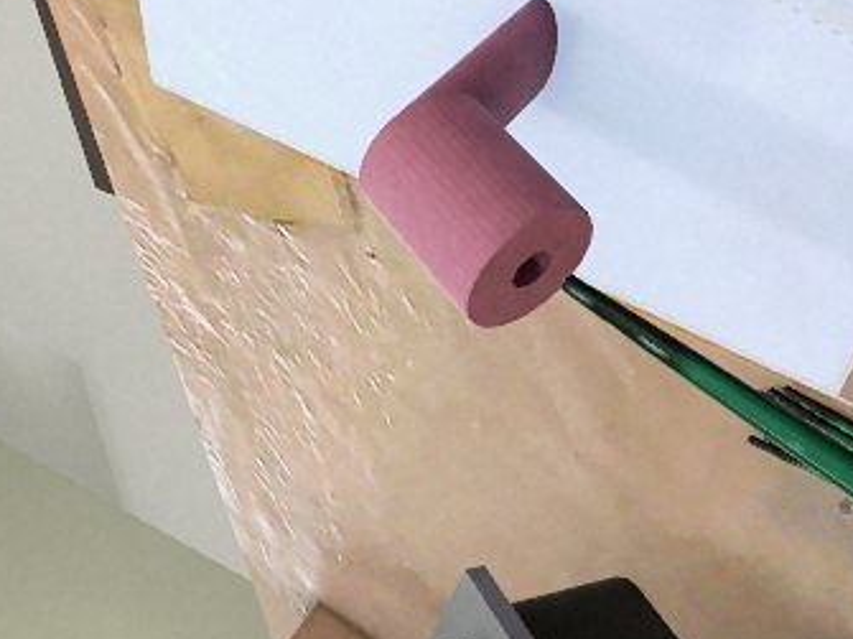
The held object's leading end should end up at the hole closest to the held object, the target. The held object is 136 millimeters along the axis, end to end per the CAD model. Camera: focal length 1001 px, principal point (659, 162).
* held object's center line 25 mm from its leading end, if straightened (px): (656, 379)
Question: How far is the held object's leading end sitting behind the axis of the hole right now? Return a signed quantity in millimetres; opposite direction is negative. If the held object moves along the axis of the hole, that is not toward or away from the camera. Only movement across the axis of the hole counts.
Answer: -3
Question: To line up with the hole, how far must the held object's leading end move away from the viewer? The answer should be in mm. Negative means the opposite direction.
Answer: 3
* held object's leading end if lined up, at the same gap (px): (556, 295)
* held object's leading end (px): (563, 279)
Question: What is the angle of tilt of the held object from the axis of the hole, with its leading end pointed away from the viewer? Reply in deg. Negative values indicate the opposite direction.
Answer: -6
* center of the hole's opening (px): (532, 269)
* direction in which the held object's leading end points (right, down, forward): [-0.82, -0.49, 0.30]
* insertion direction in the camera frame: [-0.66, -0.61, 0.44]
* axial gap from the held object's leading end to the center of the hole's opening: 7 mm
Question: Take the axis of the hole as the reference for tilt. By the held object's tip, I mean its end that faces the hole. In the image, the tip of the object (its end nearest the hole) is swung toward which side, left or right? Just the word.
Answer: left
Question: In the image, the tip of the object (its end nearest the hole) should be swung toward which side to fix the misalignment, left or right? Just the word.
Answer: right
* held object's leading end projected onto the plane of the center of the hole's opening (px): (538, 253)
